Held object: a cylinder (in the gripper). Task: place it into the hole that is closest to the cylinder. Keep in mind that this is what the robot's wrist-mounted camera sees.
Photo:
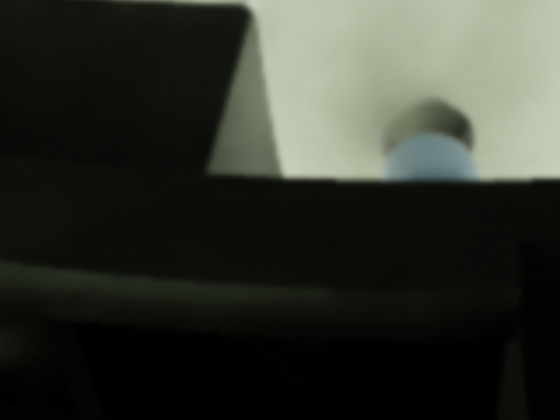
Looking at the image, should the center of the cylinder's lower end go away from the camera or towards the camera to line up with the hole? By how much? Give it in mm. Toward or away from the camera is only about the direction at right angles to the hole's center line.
0 mm
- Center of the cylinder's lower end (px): (430, 177)
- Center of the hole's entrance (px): (427, 141)
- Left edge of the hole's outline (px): (380, 143)
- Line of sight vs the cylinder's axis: 16 deg
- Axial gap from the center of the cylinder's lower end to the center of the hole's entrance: 17 mm
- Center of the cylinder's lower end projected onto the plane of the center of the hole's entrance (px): (428, 140)
